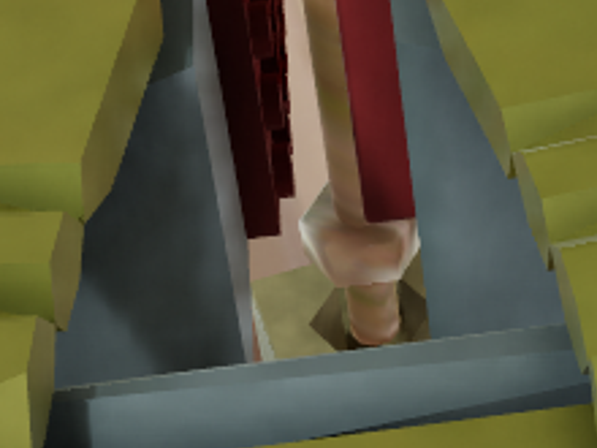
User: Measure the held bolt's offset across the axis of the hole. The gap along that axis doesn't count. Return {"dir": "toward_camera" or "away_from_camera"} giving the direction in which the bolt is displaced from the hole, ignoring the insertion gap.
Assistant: {"dir": "toward_camera"}
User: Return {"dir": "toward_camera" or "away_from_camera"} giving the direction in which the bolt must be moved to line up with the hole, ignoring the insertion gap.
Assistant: {"dir": "away_from_camera"}
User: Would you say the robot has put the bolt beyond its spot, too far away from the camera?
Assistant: No
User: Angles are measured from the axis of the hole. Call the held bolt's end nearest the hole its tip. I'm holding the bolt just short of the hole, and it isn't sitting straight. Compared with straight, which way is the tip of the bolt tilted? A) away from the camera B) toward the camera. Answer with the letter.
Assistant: A
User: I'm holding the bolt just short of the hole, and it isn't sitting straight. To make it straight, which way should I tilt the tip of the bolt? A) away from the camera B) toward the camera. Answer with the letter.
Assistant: B
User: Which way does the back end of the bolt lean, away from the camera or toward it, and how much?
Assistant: Toward the camera, 6 degrees.
